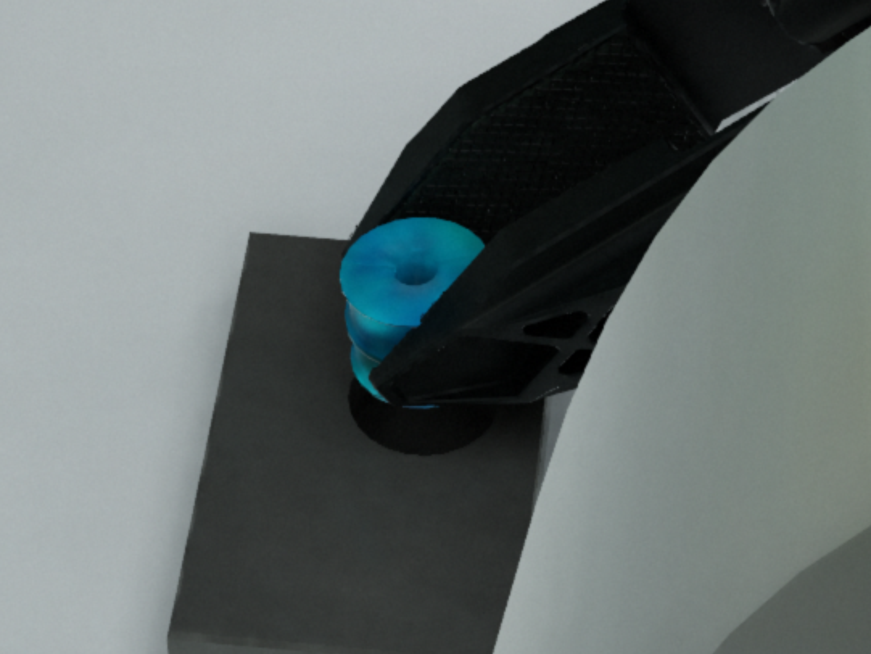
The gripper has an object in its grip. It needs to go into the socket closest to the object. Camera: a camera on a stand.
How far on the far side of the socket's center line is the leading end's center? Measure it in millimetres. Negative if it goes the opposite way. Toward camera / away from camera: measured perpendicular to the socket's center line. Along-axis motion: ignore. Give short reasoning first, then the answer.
Leading end at (425, 353), socket at (424, 396)
Gap along the axis ≈ 9.2 mm
Pushed straight in, it lands at (425, 397)
Its miss has a component of 0.5 px nearer to the camera
Scale that way ≈ 5.42 px/mm
Offset = 0.5 / 5.42 = 0.1 mm
Answer: -0.1
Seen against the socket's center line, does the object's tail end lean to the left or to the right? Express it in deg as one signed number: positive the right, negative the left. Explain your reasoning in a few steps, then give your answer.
Leading end at (425, 353)
10 mm back along its center line: (419, 302)
If it were straight, that would be at (424, 305)
The difference has a component of 5.6 px to the left
At about 7.35 px/mm, that's 5.6 / 7.35 = 0.8 mm
Its tail end leans asin(0.8 / 10) = 5° that way, so its leading end points to the right
Answer: -5
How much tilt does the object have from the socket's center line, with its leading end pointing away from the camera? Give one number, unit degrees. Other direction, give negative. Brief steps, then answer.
If it were straight, the object would be seen about 41° from end-on
It's seen about 44° from end-on
Its tail end leans 44 - 41 = 3° further from the camera, so its leading end points nearer to the camera
Answer: -3
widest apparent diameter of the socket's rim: 152 px
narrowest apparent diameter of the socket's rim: 115 px
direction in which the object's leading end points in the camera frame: [0.08, 0.71, 0.70]
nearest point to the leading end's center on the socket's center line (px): (424, 353)
